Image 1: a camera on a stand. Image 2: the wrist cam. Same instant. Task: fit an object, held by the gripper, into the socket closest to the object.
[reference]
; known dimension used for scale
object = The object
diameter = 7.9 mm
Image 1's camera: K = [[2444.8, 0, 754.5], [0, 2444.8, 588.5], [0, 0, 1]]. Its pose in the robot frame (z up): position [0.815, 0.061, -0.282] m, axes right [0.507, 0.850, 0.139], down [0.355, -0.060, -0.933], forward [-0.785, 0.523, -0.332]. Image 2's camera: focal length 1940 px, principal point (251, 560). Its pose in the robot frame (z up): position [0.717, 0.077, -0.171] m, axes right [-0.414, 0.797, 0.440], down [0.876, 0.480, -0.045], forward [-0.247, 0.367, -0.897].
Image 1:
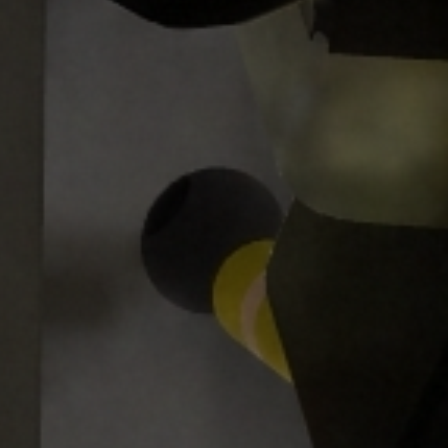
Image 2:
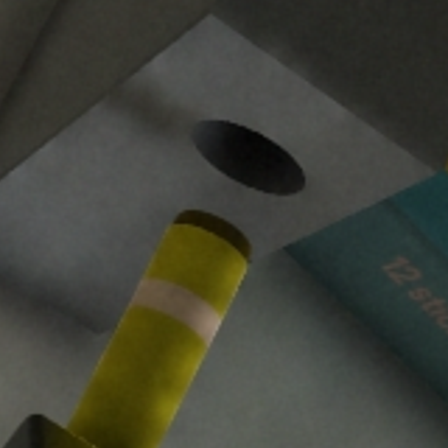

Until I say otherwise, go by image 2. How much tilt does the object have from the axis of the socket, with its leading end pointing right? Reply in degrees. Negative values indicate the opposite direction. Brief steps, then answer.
Leading end at (216, 231)
20 mm back along its center line: (119, 423)
If it were straight, that would be at (119, 424)
The difference has a component of 0.0 px right
At about 11.62 px/mm, that's 0.0 / 11.62 = 0.0 mm
Its back end leans asin(0.0 / 20) = 0° that way
Final answer: 0
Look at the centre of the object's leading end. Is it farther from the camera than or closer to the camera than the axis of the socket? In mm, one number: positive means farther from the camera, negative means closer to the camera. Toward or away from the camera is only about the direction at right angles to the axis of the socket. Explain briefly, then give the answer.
Image 2: leading end at (216, 231), socket at (248, 158)
Image 1: leading end at (256, 286), socket at (215, 241)
Let g be the gap along the axis, d the offset away from image 2's camera, and s the offset to the right in image 2
s ≈ 0.4 mm
In image 2 it looks 7.0 mm out along the axis: 0.91 g + 0.42 d = 7.0
In image 1 it looks 0.8 mm across the axis (down is positive): 0.63 d - 0.77 s = 0.8
Solving: g = 6.9 mm, d = 1.8 mm
Final answer: 1.8
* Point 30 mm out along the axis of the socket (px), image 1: (370, 355)
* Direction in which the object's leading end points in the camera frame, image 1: [-0.51, -0.35, 0.79]
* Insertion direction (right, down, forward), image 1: [-0.51, -0.36, 0.79]
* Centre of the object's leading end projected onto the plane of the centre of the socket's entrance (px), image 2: (247, 167)
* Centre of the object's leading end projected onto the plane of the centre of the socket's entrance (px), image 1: (224, 262)
